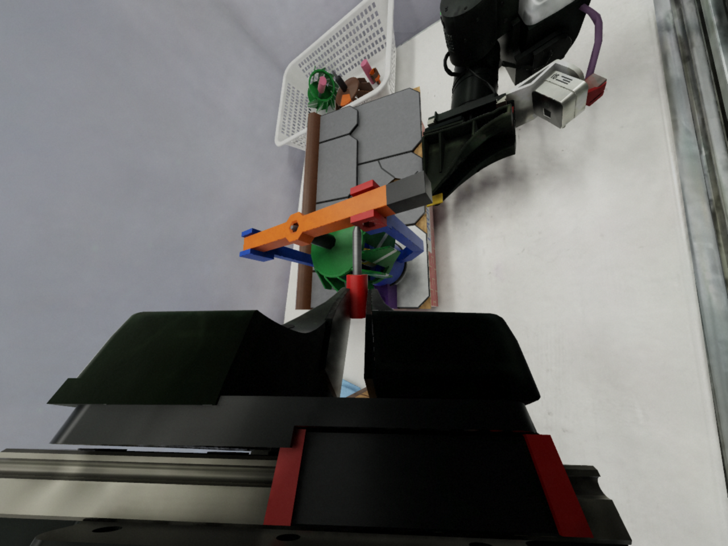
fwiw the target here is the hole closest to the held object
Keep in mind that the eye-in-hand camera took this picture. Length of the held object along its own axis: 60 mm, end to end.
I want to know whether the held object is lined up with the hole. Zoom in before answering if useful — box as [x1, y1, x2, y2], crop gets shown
[300, 200, 400, 300]
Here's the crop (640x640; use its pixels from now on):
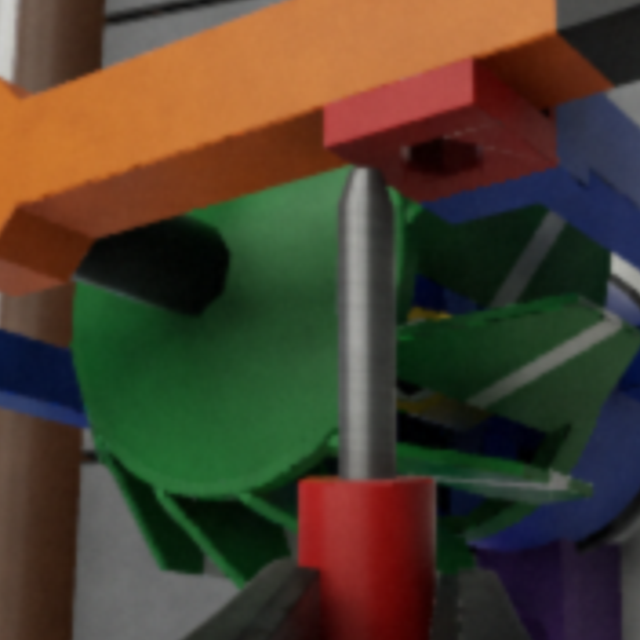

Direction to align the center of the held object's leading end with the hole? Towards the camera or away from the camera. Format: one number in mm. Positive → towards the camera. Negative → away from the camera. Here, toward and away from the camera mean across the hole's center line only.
-1
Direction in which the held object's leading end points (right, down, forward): [-0.01, -1.00, -0.04]
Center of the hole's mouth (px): (442, 157)
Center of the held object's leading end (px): (365, 168)
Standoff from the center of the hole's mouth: 2 mm
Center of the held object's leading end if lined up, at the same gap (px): (442, 171)
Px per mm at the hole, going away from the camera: 4.0

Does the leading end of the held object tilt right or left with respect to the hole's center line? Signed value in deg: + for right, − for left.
+1
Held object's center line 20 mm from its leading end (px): (366, 363)

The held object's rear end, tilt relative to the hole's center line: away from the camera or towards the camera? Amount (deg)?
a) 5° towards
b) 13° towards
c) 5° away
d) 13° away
d

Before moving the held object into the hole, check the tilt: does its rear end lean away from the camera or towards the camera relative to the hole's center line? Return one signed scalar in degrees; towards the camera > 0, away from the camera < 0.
-13
